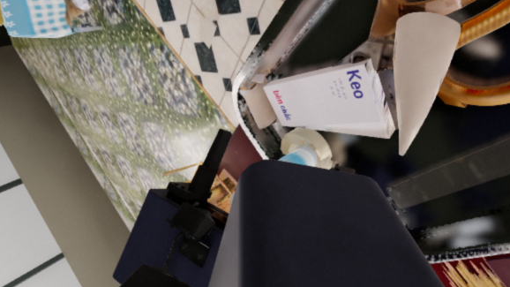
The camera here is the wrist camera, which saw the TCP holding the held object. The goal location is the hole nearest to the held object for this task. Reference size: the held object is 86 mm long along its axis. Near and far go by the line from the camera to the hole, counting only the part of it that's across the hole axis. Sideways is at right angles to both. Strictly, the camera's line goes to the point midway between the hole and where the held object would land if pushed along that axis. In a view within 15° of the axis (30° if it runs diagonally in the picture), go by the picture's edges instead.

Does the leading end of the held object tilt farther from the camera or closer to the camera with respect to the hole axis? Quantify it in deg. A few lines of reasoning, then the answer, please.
Leading end at (305, 158)
10 mm back along its center line: (299, 162)
If it were straight, that would be at (297, 164)
The difference has a component of 2.4 px closer to the camera
At about 0.77 px/mm, that's 2.4 / 0.77 = 3.1 mm
Its back end leans asin(3.1 / 10) = 18° that way, so its leading end points farther from the camera
Final answer: farther, 18 degrees
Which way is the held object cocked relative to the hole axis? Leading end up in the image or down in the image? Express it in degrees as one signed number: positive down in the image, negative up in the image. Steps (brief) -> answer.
Leading end at (305, 158)
10 mm back along its center line: (299, 162)
If it were straight, that would be at (297, 164)
The difference has a component of 0.1 px up in the image
At about 1.26 px/mm, that's 0.1 / 1.26 = 0.1 mm
Its back end leans asin(0.1 / 10) = 1° that way, so its leading end points down in the image
Final answer: +1
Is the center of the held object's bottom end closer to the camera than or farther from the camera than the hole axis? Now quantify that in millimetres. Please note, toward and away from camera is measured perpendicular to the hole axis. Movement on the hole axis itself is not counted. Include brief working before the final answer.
Leading end at (305, 158), hole at (299, 158)
Gap along the axis ≈ 9.5 mm
Pushed straight in, it lands at (312, 153)
Its miss has a component of 12.6 px closer to the camera
Scale that way ≈ 0.74 px/mm
Offset = 12.6 / 0.74 = 17.0 mm
Final answer: closer, 17.0 mm
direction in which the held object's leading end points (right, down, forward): [0.46, -0.18, 0.87]
